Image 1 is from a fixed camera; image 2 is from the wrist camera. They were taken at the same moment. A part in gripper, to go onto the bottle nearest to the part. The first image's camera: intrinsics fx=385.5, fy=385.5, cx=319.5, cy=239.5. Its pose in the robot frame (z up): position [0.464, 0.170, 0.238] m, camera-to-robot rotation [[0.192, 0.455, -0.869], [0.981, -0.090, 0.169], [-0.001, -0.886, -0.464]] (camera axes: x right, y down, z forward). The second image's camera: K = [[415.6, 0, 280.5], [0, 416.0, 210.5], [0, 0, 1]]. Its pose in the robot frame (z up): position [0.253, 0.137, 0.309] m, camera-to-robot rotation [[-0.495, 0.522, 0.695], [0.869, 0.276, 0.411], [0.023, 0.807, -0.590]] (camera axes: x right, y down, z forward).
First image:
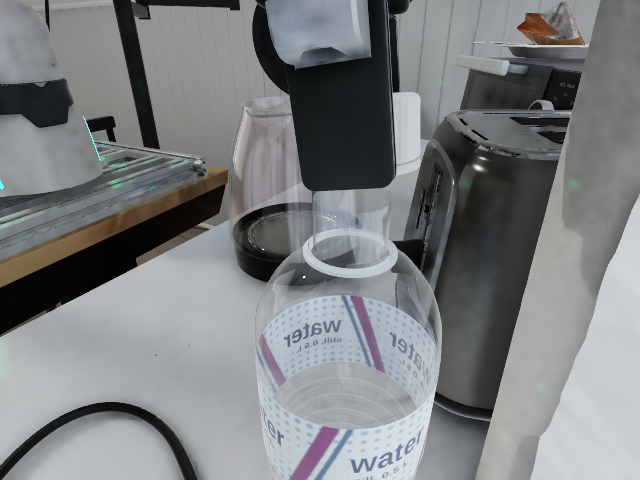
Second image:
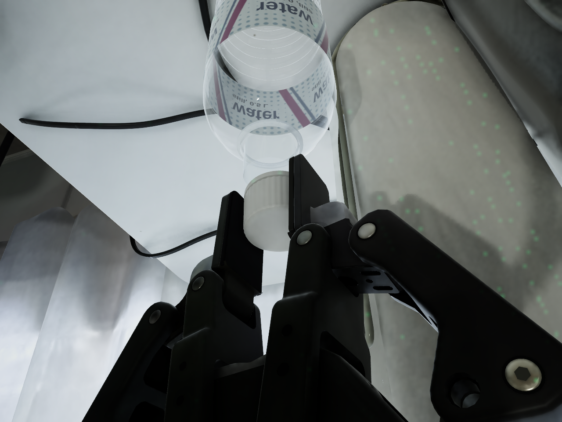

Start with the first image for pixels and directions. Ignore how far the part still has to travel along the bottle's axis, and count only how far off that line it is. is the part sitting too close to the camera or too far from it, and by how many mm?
too far from the camera, 0.8 mm

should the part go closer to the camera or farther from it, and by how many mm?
closer to the camera, 0.8 mm

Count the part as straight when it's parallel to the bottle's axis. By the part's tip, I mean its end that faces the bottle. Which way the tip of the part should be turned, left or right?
It should be turned to the left.

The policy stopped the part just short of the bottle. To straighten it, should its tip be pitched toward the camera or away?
Its tip should be pitched away from the camera.
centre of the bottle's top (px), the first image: (351, 197)
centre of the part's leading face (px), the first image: (368, 166)
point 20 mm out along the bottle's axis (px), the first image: (354, 124)
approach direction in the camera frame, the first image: [0.00, 0.89, 0.46]
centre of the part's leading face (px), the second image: (278, 196)
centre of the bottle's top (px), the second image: (269, 176)
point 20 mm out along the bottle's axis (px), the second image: (270, 216)
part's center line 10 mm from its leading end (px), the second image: (279, 215)
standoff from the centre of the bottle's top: 8.7 mm
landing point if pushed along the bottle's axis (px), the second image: (278, 179)
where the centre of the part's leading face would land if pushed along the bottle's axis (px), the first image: (366, 196)

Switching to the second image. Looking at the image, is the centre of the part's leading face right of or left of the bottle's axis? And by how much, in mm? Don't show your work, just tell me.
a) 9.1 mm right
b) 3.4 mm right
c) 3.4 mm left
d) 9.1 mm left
b
